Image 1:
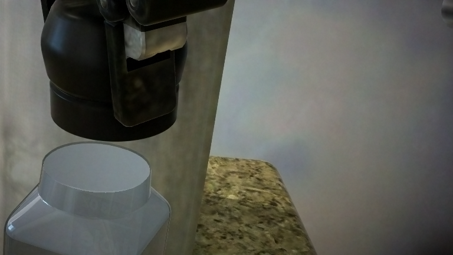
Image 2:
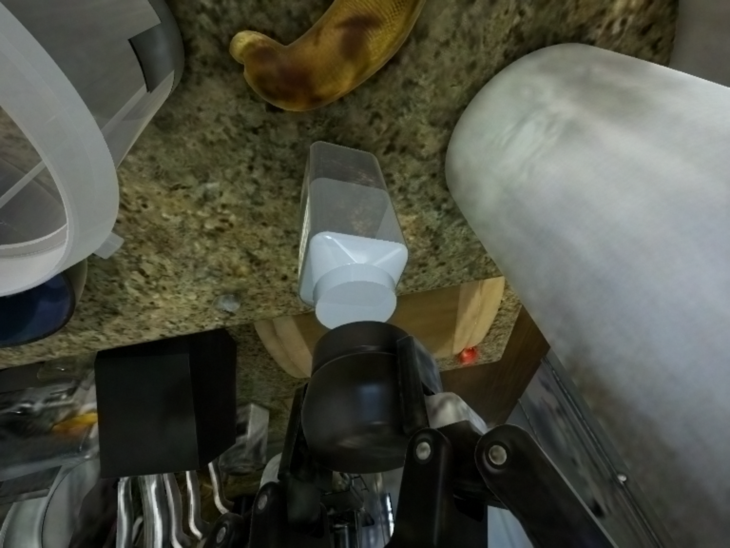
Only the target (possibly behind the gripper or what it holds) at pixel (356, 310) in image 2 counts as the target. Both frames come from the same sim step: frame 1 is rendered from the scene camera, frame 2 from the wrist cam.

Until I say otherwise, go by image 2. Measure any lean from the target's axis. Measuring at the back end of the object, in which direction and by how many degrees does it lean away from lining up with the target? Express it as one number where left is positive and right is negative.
+3°
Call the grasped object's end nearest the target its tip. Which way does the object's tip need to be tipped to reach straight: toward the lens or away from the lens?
Toward the lens, by 4°.
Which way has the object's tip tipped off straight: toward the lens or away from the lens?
Away from the lens, by 4°.
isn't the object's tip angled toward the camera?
no
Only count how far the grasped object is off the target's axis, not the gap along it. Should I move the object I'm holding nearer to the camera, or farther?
I should move it nearer.
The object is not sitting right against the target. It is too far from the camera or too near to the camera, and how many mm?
Too far from the camera, by 4.5 mm.
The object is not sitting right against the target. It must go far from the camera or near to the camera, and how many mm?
Near to the camera, by 4.5 mm.
